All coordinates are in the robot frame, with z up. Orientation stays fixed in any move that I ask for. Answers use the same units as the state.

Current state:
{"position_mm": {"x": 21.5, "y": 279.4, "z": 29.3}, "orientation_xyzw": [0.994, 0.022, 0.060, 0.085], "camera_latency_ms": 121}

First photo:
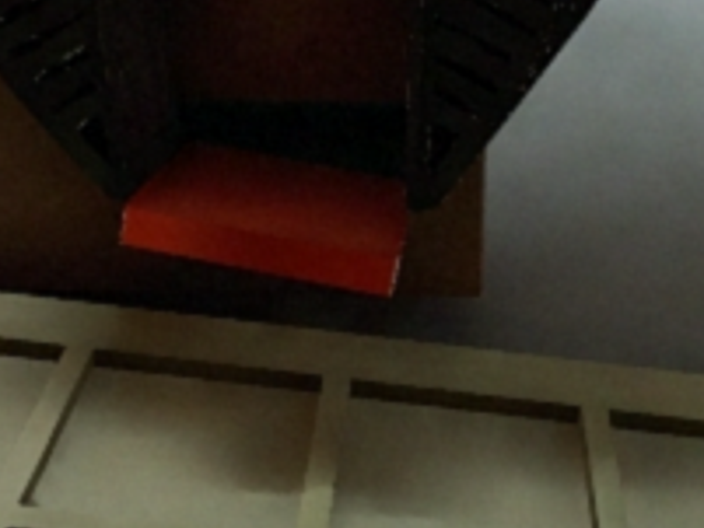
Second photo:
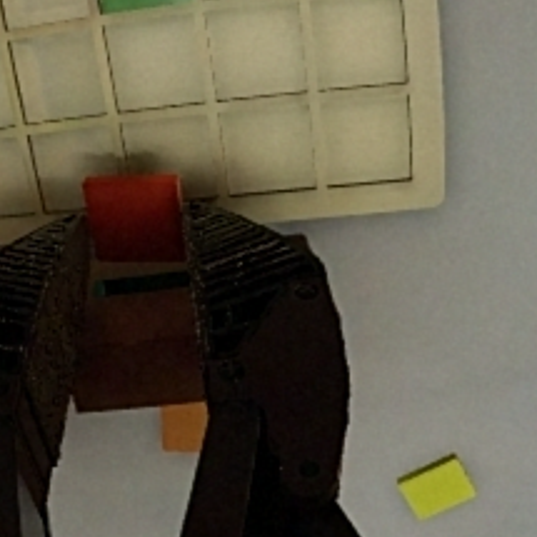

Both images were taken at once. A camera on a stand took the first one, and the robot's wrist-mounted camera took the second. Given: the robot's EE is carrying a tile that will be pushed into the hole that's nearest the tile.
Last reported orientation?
[0.994, 0.022, 0.060, 0.085]
